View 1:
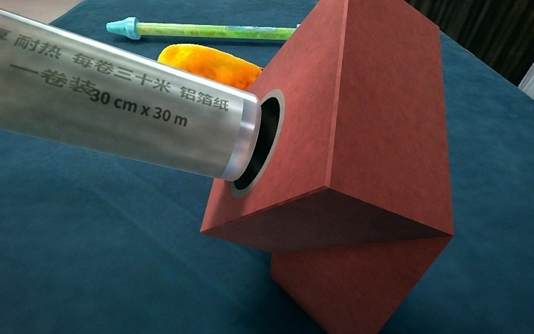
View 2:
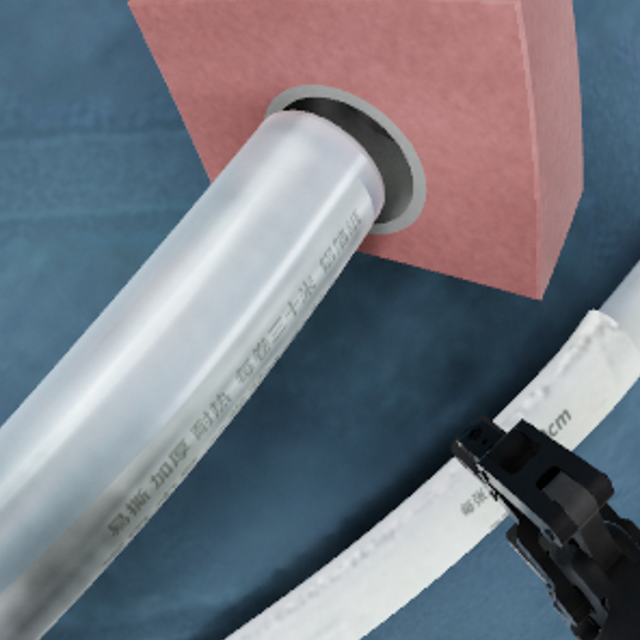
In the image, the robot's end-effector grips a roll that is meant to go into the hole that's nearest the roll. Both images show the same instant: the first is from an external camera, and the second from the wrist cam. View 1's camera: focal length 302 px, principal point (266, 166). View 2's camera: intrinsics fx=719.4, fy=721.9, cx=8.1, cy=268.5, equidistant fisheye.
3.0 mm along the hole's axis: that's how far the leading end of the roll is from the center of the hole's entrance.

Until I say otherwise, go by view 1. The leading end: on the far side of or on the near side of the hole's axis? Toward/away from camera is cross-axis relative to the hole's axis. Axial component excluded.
Far side
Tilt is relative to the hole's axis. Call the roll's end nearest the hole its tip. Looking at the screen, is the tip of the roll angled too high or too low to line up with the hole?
Too high
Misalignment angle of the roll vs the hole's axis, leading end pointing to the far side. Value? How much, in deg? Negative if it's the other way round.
-1.3
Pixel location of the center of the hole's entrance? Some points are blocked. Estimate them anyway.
(254, 143)
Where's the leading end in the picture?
(245, 139)
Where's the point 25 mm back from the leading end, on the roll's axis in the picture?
(188, 123)
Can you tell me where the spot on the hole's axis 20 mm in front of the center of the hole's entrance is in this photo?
(210, 125)
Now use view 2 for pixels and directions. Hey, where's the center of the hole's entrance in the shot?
(342, 163)
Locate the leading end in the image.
(324, 163)
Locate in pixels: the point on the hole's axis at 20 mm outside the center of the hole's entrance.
(306, 213)
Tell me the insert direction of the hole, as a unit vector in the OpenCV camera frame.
[0.67, -0.69, 0.28]
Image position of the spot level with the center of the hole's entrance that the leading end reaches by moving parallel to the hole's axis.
(329, 156)
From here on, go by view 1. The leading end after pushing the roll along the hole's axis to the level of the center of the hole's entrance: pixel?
(251, 141)
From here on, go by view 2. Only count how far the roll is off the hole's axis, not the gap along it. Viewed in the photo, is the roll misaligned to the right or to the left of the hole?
Left
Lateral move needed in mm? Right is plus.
4 mm
